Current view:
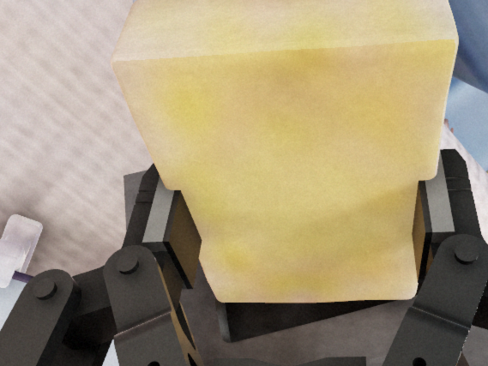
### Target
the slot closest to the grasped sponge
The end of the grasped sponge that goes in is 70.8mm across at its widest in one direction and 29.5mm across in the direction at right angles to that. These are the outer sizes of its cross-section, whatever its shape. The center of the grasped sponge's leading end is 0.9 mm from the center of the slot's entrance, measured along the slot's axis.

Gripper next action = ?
Turn the grasped sponge 16° counterclockwise, as seen from its back end. Shift the grasped sponge 3.0 mm to the near side. Then push it straight in.
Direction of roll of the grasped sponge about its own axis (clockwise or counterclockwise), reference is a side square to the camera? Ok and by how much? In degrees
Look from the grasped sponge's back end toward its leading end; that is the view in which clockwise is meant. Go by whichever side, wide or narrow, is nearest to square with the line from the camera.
clockwise, 7°
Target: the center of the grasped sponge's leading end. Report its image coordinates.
(315, 270)
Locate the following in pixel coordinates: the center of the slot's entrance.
(317, 278)
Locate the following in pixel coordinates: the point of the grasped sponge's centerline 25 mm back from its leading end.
(310, 228)
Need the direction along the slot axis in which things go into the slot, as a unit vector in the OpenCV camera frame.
[0.07, 0.60, 0.80]
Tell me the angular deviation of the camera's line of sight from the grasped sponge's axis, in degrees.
34°
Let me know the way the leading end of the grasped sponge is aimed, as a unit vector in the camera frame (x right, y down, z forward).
[0.09, 0.58, 0.81]
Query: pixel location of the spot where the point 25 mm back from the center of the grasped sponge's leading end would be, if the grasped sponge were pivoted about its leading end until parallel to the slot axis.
(311, 227)
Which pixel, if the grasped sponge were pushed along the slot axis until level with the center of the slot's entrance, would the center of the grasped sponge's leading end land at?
(315, 271)
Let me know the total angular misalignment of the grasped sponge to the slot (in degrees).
1°
